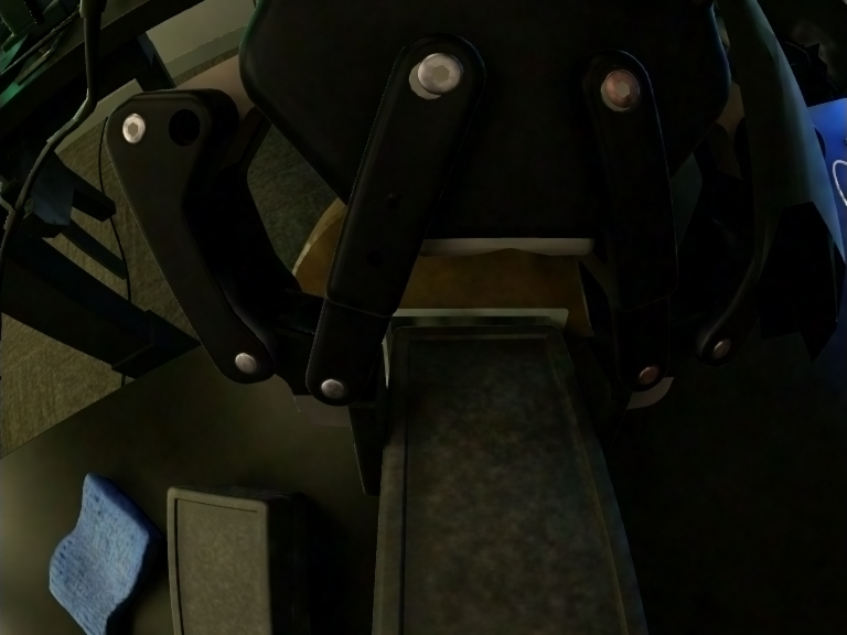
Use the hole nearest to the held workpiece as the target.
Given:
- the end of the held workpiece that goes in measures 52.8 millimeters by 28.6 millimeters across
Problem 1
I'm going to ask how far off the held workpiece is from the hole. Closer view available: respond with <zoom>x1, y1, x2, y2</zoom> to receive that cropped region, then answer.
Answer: <zoom>300, 125, 810, 635</zoom>
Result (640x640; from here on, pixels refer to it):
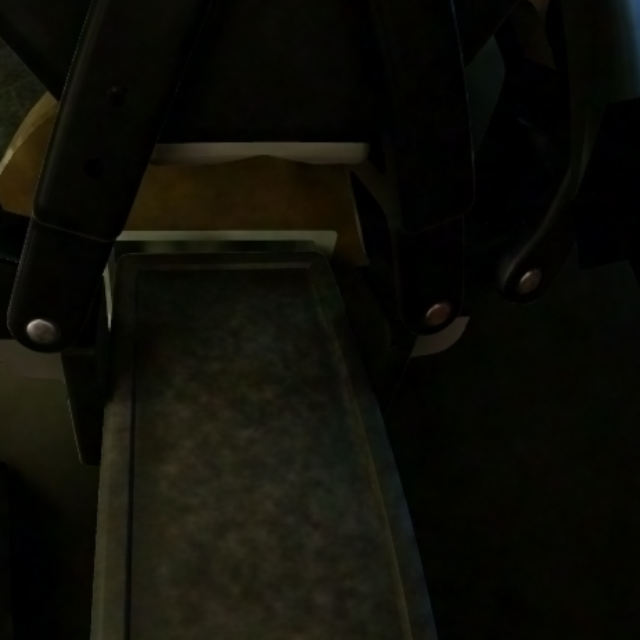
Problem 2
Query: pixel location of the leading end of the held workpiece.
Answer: (219, 289)
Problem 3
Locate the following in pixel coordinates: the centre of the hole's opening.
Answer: (210, 283)
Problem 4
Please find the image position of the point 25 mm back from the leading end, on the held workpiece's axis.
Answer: (229, 365)
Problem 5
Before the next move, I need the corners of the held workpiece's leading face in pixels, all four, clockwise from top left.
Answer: (119, 251), (322, 247), (303, 321), (125, 326)
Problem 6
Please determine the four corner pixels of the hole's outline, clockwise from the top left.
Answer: (105, 240), (316, 239), (297, 317), (113, 320)
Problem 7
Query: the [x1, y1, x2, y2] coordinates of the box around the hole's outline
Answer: [105, 239, 316, 320]
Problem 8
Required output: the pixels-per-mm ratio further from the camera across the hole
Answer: 2.7
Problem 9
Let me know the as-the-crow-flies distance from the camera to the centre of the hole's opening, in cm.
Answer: 13.5 cm
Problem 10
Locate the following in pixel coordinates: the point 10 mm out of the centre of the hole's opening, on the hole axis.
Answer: (212, 310)
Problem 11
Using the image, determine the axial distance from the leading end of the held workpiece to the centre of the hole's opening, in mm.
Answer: 3
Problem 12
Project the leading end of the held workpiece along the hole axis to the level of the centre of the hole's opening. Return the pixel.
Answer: (218, 281)
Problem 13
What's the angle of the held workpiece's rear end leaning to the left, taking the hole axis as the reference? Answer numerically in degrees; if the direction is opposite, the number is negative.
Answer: -1
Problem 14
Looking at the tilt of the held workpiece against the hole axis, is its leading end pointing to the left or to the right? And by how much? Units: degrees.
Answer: 1° left
